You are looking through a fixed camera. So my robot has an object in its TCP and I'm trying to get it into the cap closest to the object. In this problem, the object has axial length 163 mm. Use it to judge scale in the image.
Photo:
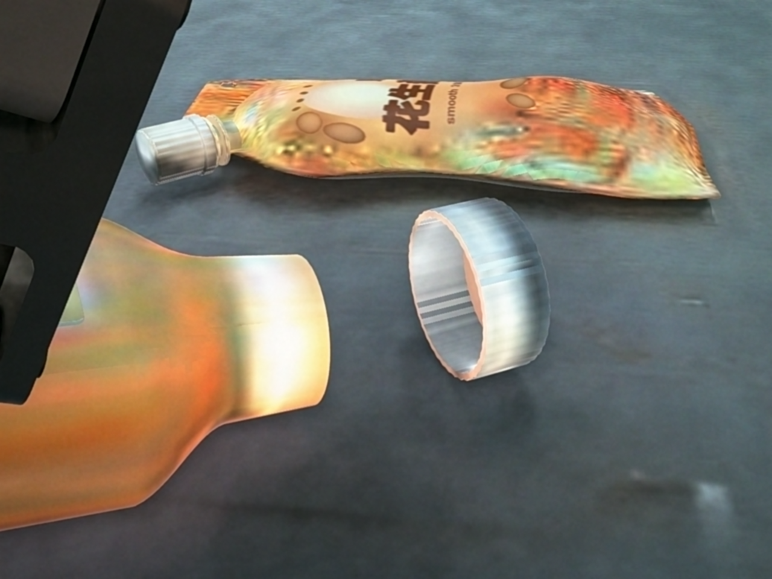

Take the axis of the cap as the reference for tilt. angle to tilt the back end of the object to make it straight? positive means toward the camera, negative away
-5°

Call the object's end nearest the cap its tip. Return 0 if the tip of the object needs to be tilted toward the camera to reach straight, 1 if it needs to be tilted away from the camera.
0

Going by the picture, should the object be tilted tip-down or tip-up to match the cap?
tip-up

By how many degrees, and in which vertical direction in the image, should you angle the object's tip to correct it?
7° up
